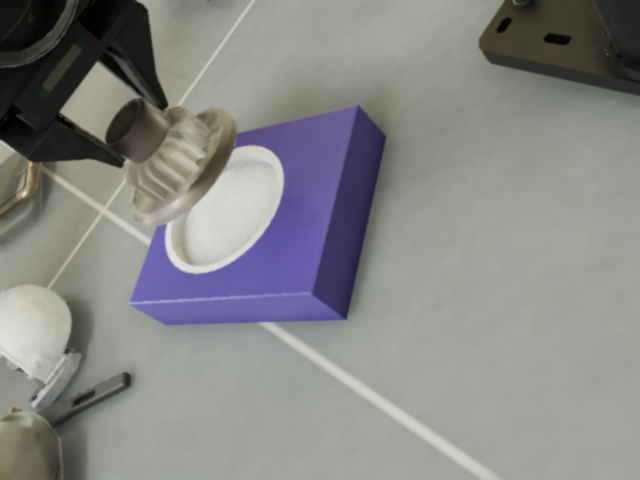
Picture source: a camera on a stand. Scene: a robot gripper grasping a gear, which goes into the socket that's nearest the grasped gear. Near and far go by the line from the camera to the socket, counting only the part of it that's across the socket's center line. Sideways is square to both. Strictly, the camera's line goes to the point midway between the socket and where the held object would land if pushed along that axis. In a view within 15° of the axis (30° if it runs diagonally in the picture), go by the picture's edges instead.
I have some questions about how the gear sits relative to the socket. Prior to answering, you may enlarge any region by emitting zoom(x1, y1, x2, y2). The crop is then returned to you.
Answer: zoom(80, 40, 380, 340)
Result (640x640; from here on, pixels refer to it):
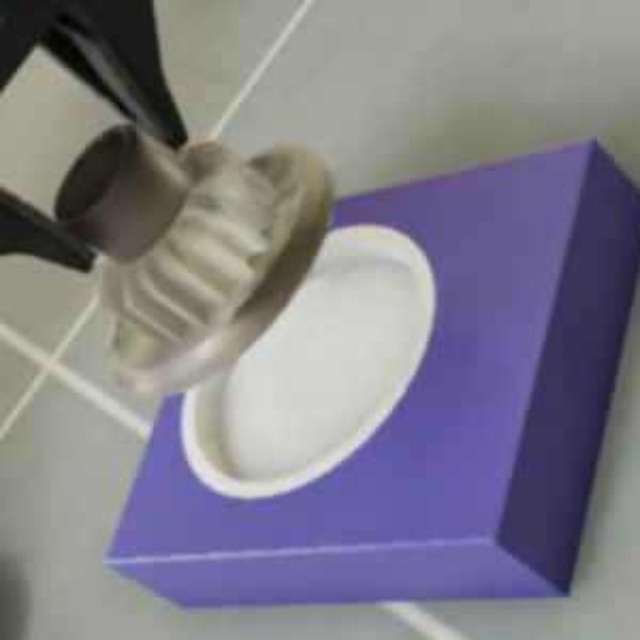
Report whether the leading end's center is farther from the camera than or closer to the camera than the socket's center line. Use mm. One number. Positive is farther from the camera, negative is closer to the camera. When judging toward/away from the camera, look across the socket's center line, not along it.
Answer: -7
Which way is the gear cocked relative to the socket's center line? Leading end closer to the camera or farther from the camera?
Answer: Closer
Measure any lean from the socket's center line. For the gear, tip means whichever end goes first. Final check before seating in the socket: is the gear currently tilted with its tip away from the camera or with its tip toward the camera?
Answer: It is tilted with its tip 8° toward the camera.
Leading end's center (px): (227, 277)
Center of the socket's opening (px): (302, 357)
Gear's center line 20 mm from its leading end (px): (170, 232)
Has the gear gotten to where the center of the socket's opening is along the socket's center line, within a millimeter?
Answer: No
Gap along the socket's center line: 40 mm
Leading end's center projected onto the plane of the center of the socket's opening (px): (324, 353)
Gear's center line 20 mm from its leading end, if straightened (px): (174, 235)
